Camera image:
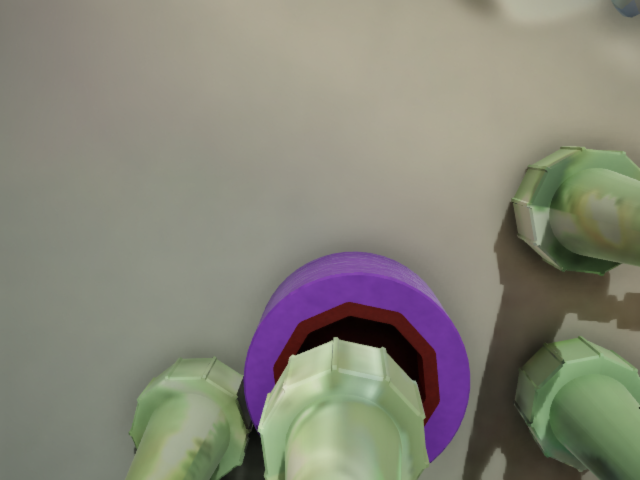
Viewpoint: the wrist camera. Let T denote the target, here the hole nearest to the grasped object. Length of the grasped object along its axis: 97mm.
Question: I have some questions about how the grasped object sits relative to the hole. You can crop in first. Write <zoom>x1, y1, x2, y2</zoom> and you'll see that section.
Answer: <zoom>200, 200, 480, 480</zoom>
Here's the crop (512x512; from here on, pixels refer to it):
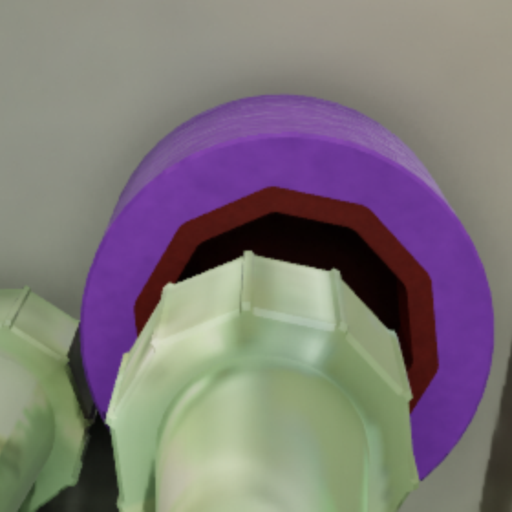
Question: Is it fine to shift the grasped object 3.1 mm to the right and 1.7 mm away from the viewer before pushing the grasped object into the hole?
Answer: Not yet. Swing the grasped object's tail end 3 degrees toward the viewer, pivoting on its leading end. Then make that move, and guide it straight in.
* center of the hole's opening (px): (286, 337)
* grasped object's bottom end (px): (263, 384)
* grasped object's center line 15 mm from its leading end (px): (262, 452)
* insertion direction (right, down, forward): [0.02, -0.15, 0.99]
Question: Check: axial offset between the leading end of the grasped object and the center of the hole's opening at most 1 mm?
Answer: no
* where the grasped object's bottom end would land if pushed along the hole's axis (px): (261, 325)
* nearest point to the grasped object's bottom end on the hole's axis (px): (291, 397)
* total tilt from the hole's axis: 3 degrees
